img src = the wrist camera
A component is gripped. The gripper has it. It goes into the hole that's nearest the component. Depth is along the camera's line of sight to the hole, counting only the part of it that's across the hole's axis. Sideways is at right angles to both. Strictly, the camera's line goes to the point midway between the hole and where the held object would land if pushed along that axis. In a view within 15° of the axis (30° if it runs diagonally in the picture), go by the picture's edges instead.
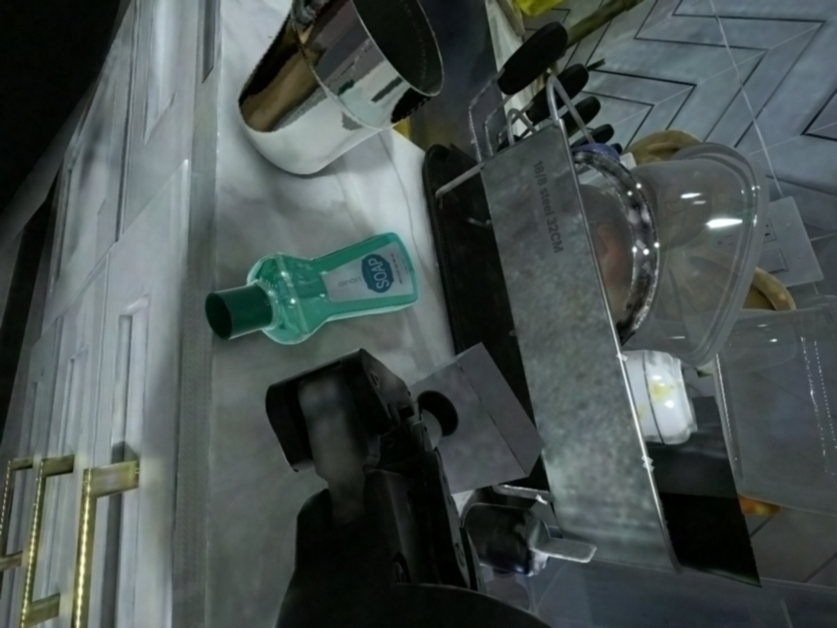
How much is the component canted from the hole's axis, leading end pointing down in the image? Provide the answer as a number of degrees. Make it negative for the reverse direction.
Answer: -6
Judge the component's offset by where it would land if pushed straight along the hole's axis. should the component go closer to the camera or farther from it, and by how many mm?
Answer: closer to the camera, 11 mm
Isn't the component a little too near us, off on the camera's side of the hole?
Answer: No
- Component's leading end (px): [422, 426]
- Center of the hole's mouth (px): [436, 413]
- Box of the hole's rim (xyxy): [417, 392, 456, 434]
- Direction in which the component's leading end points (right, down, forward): [0.46, -0.29, 0.84]
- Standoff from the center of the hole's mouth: 3 mm
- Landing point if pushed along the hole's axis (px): [426, 423]
